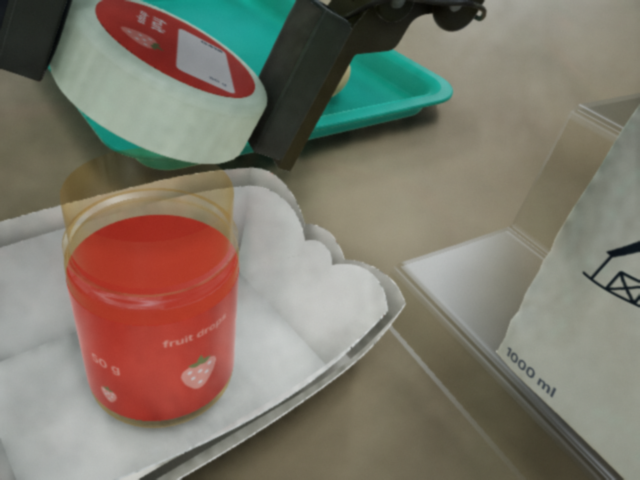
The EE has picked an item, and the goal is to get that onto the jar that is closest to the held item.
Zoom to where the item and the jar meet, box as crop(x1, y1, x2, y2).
crop(0, 0, 340, 340)
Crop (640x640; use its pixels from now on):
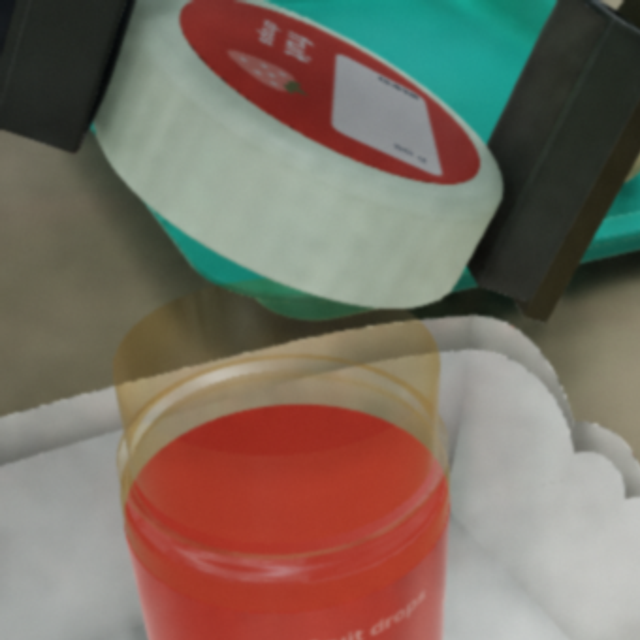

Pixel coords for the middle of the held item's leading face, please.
(290, 193)

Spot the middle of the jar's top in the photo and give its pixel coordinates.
(282, 355)

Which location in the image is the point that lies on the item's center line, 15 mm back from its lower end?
(330, 106)

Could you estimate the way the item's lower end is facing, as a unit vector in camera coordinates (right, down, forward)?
[-0.52, 0.72, 0.46]

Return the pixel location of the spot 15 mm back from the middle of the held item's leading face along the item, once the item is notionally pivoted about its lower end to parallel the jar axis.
(283, 94)

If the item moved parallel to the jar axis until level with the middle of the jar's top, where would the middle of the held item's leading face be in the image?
(298, 308)

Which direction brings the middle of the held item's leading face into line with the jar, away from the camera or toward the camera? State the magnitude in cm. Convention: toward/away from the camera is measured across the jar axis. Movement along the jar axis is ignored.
Toward, 1.34 cm

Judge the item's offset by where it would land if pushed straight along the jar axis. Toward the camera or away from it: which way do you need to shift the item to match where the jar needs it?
Toward

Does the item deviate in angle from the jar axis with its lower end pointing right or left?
Left

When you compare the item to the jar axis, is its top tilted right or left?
Right

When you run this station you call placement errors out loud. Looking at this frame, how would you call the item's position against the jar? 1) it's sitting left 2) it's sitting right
2

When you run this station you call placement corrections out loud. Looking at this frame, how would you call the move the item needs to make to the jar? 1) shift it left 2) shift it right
1

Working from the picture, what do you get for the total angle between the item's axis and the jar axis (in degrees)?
25°
